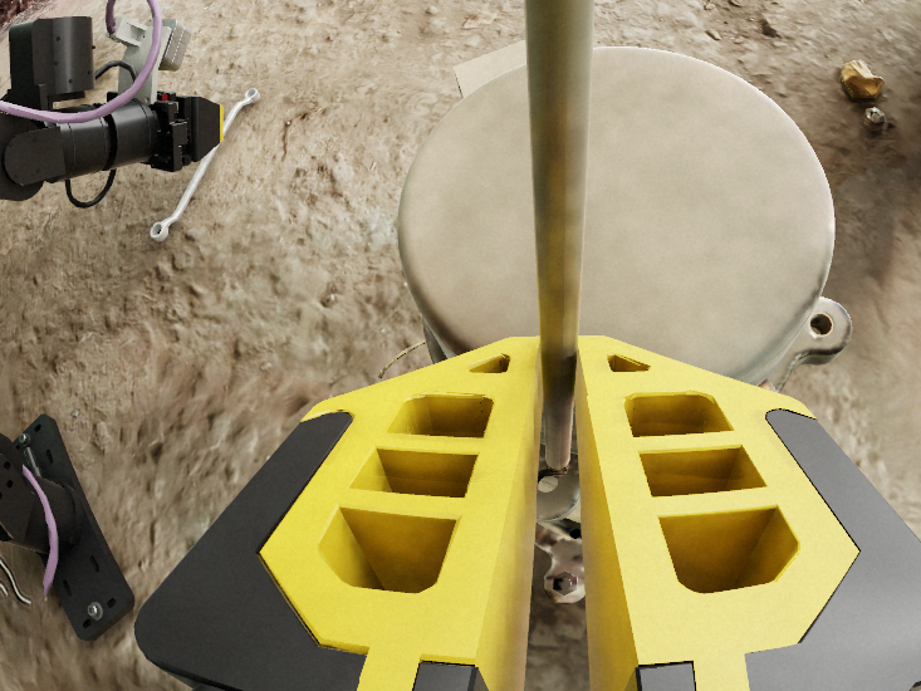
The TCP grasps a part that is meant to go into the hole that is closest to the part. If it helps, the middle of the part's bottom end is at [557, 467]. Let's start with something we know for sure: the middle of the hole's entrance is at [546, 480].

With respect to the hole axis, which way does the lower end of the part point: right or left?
left
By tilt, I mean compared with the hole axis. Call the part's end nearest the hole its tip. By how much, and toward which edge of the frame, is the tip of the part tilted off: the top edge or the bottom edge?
4.7° toward the bottom edge
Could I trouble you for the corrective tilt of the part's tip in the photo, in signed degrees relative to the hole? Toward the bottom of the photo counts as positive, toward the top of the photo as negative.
-4.7°
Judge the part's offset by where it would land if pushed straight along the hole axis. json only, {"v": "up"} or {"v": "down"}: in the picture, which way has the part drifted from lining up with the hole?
{"v": "up"}
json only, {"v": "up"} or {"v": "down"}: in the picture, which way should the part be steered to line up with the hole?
{"v": "down"}
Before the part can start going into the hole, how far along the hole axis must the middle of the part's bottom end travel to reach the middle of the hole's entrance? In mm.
Unclear when looking along the axis: probably 1 to 18 mm. A side view would help.
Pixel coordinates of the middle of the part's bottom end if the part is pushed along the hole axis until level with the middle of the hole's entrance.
[559, 472]
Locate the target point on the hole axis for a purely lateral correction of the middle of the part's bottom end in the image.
[543, 476]
